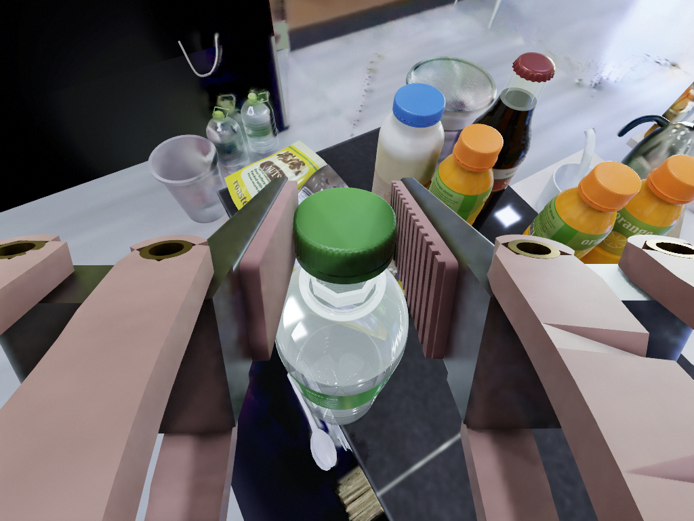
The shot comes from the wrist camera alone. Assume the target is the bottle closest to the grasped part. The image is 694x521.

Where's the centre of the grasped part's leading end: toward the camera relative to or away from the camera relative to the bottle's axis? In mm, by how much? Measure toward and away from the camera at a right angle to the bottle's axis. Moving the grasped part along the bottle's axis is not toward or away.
1.9 mm toward

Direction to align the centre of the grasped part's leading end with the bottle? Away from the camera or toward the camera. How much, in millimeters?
1.9 mm away

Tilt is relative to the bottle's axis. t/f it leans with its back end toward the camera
false

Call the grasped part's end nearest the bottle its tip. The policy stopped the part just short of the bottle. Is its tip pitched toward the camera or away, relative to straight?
Its tip is pitched toward the camera.

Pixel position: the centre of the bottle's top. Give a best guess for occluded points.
(343, 265)

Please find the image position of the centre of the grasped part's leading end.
(344, 246)

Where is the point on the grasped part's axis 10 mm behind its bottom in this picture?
(344, 220)

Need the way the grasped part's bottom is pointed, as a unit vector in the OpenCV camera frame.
[-0.02, 0.70, 0.72]

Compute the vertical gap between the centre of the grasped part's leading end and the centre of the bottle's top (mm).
14.9

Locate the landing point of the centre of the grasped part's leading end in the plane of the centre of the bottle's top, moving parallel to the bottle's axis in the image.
(343, 270)
